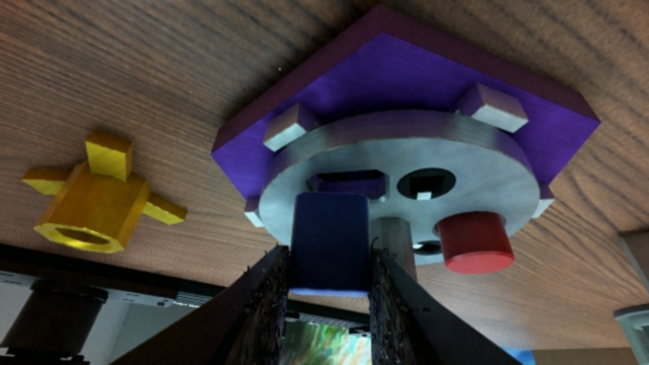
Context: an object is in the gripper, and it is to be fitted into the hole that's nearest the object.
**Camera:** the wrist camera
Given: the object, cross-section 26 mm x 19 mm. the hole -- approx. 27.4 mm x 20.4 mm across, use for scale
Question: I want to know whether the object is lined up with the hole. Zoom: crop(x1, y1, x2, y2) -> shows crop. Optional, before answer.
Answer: crop(240, 130, 440, 330)
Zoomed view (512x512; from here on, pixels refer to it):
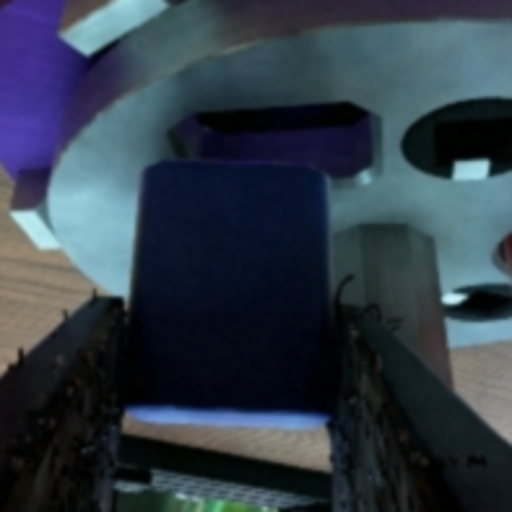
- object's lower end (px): [234, 184]
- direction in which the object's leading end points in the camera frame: [0.04, -0.90, 0.43]
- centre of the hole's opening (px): [277, 153]
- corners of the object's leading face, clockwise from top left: [138, 154], [333, 161], [316, 210], [150, 204]
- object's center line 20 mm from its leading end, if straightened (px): [229, 317]
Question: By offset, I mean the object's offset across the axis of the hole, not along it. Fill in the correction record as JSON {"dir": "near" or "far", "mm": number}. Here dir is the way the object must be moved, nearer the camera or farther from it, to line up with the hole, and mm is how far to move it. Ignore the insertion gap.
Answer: {"dir": "near", "mm": 3}
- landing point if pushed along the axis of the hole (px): [235, 162]
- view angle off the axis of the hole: 57°
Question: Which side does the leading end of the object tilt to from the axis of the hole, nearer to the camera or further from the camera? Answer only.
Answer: nearer
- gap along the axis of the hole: 4 mm
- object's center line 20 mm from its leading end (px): [230, 324]
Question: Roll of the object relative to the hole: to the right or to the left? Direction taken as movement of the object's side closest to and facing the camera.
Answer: right
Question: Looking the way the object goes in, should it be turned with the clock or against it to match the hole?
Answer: Against it
